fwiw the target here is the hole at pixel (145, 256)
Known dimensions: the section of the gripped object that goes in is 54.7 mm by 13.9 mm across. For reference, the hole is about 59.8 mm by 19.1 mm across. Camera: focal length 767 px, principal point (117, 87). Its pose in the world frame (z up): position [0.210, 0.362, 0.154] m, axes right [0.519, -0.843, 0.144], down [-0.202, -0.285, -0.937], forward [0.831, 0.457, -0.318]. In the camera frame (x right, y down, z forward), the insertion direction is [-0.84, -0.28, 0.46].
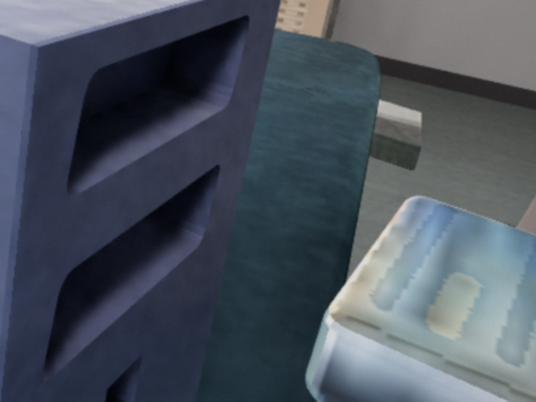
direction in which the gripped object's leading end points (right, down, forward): [-0.84, -0.29, 0.47]
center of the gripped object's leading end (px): (358, 276)
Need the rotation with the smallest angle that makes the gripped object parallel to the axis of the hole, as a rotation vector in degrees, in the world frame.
[0, 0, 1]
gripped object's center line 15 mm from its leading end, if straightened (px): (452, 314)
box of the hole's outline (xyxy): [42, 169, 219, 377]
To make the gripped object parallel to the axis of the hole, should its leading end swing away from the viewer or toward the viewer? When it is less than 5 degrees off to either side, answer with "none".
none
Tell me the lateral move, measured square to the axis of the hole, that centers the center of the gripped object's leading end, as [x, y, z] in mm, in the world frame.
[-7.5, 0.0, -8.6]
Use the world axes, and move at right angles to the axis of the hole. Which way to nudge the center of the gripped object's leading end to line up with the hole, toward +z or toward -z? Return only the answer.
-z
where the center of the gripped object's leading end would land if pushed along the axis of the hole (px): (172, 201)
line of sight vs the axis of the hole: 69 degrees
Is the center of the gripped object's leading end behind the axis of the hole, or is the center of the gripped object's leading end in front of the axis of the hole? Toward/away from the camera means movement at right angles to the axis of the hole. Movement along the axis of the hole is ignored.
behind
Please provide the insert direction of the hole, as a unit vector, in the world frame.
[0.00, 1.00, 0.00]
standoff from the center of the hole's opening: 35.4 mm
